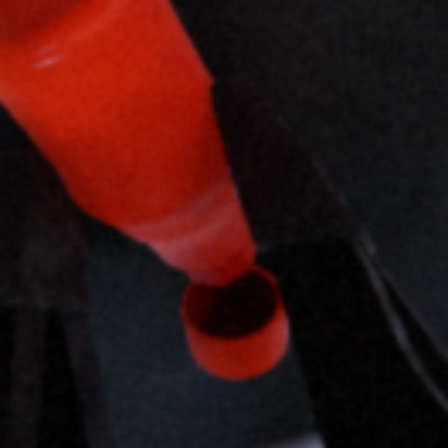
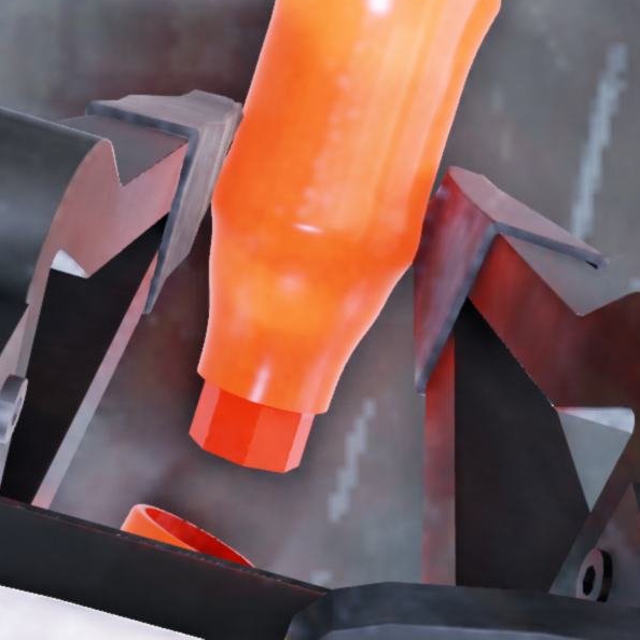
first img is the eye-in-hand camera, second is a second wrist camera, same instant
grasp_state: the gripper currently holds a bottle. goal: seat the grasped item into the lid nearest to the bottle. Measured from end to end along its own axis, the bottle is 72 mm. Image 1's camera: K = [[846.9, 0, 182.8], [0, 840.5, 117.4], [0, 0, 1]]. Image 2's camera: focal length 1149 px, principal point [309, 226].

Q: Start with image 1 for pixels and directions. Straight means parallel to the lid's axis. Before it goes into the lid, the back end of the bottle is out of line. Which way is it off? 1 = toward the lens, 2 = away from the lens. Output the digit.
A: 1

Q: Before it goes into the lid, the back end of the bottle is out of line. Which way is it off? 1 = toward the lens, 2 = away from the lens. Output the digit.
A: 1

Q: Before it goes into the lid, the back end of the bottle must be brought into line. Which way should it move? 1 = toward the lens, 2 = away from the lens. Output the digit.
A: 2

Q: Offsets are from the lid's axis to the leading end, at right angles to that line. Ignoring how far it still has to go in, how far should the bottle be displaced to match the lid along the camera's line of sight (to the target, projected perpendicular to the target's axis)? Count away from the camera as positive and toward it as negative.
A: -1.5 mm

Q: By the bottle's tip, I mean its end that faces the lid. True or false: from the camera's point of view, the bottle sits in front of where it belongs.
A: False

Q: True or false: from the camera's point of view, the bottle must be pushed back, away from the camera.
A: False

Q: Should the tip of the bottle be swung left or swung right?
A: It should be swung left.
